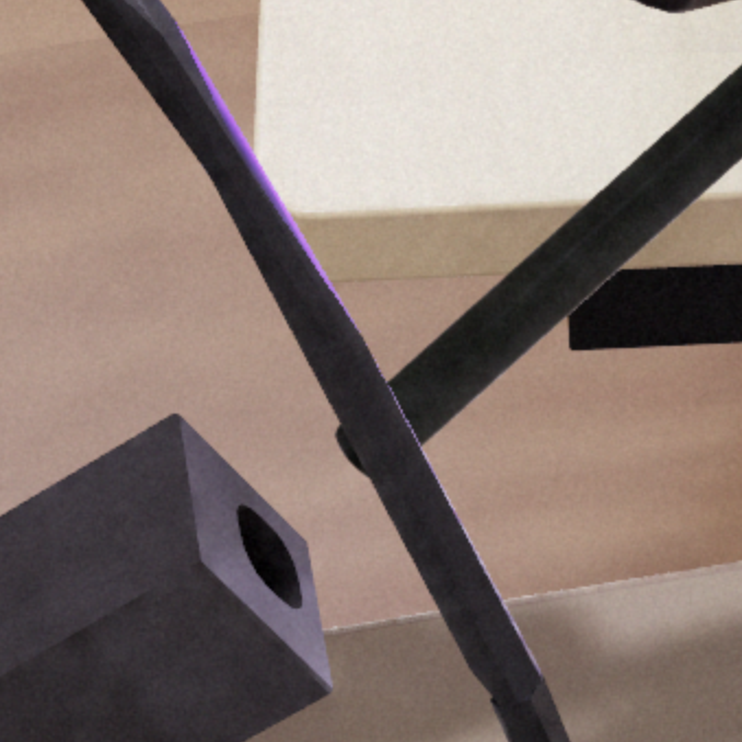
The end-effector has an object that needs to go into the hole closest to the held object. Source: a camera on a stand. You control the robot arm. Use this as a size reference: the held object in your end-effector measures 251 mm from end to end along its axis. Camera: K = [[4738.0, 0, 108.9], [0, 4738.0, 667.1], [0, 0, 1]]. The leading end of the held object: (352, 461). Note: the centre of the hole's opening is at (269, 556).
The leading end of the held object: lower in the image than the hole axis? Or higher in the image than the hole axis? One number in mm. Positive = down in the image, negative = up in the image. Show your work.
Leading end at (352, 461), hole at (269, 556)
Gap along the axis ≈ 14.4 mm
Pushed straight in, it lands at (252, 518)
Its miss has a component of 41.5 px up in the image
Scale that way ≈ 8.37 px/mm
Offset = 41.5 / 8.37 = 5.0 mm
So: -5.0
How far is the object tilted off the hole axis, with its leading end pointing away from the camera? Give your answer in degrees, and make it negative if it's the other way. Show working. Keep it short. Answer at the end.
If it were straight, the object would be seen about 73° from end-on
It's seen about 82° from end-on
Its back end leans 82 - 73 = 9° away from the camera, so its leading end points towards the camera
So: -9
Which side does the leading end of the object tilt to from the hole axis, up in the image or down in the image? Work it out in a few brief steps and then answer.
Leading end at (352, 461)
50 mm back along its center line: (669, 176)
If it were straight, that would be at (713, 252)
The difference has a component of 88.7 px up in the image
At about 8.65 px/mm, that's 88.7 / 8.65 = 10.3 mm
Its back end leans asin(10.3 / 50) = 12° that way, so its leading end points down in the image
So: Down
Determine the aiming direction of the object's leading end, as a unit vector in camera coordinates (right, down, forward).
[-0.73, 0.65, 0.21]
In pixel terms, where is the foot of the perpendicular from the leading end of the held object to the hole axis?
(370, 499)
